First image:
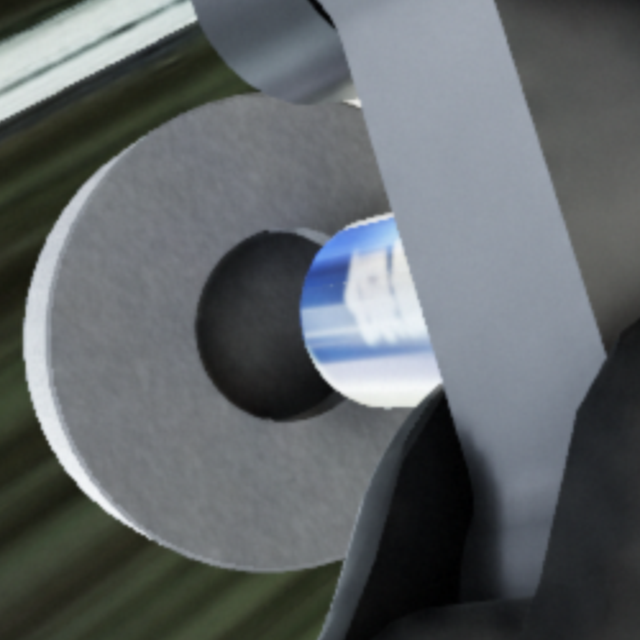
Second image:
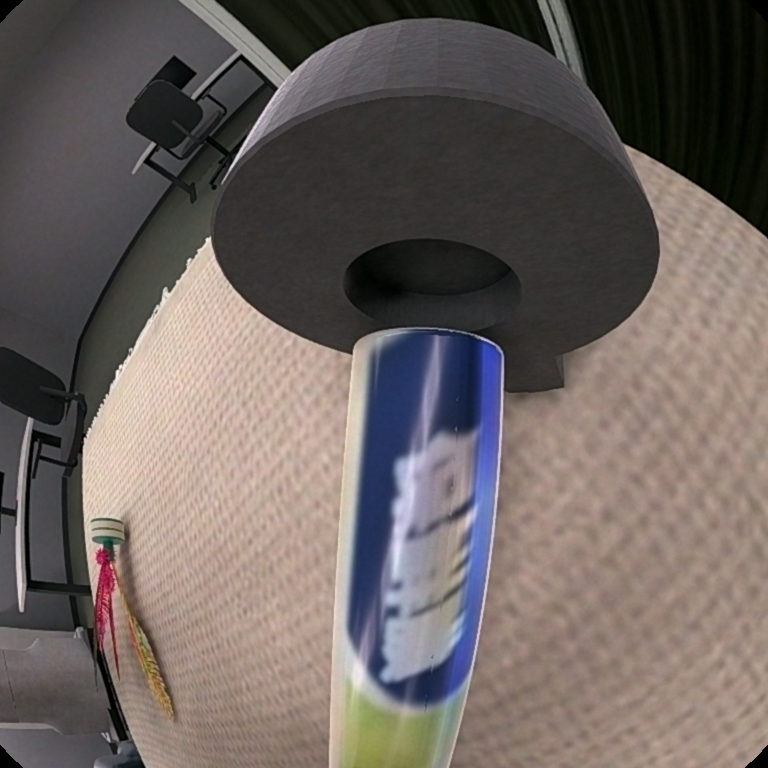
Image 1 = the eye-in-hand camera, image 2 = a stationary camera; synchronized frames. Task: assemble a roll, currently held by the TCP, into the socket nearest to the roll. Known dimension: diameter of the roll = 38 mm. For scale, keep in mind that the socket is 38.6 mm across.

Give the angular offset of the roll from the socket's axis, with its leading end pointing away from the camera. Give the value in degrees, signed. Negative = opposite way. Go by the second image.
-7.2

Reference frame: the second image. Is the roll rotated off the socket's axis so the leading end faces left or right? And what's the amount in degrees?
left, 1.3 degrees

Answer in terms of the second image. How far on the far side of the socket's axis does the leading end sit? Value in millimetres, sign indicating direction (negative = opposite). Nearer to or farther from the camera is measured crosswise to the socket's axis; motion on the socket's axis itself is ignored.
18.0

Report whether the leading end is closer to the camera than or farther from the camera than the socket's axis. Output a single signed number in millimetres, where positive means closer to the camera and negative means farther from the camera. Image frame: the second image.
-18.0
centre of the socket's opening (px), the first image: [290, 323]
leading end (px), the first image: [382, 311]
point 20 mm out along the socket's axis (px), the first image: [321, 321]
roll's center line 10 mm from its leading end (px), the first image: [405, 308]
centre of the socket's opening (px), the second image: [432, 295]
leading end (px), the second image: [428, 348]
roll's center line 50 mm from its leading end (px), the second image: [415, 546]
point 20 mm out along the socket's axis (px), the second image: [425, 384]
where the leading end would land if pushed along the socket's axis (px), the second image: [430, 331]
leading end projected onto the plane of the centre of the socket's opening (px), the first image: [373, 312]

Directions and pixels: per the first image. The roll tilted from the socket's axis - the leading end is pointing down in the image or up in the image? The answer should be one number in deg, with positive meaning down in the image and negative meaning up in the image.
1.7

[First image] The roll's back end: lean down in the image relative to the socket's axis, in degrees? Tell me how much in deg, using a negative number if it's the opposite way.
-1.7

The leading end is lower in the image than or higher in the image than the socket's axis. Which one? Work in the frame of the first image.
higher

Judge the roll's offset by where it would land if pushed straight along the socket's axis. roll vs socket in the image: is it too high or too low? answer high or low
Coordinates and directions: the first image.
high
